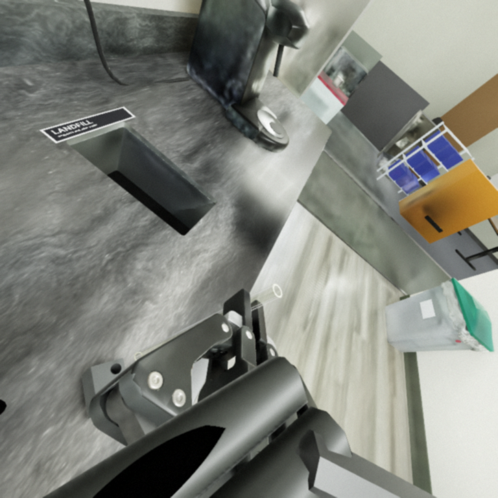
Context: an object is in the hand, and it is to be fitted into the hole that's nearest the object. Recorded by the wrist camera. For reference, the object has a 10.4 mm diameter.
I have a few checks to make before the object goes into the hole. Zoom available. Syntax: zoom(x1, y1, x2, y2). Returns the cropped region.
zoom(80, 300, 180, 400)
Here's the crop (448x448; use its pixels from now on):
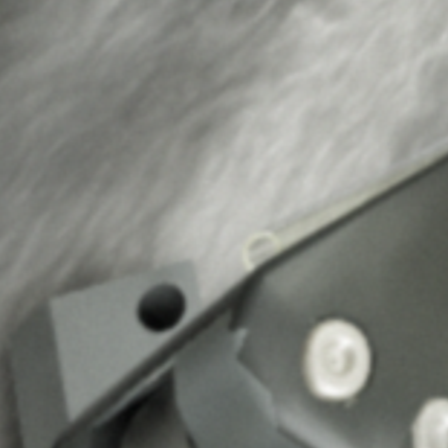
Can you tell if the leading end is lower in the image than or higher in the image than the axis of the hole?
Higher
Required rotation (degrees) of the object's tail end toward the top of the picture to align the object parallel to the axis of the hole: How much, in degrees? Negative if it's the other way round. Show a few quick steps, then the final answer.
Leading end at [261, 252]
30 mm back along its center line: [317, 225]
If it were straight, that would be at [318, 203]
The difference has a component of 19.7 px toward the bottom of the picture
At about 4.07 px/mm, that's 19.7 / 4.07 = 4.8 mm
Its tail end leans asin(4.8 / 30) = 9° that way, so its leading end points toward the top of the picture
=> +9
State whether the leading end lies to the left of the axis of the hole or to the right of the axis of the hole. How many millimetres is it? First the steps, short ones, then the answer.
Leading end at [261, 252], hole at [161, 307]
Gap along the axis ≈ 35.2 mm
Pushed straight in, it lands at [201, 304]
Its miss has a component of 34.8 px to the right
Scale that way ≈ 3.76 px/mm
Offset = 34.8 / 3.76 = 9.3 mm
=> Right, 9.3 mm
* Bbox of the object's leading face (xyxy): [240, 231, 281, 274]
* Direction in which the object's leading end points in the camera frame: [-0.71, 0.46, 0.53]
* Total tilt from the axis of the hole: 10°
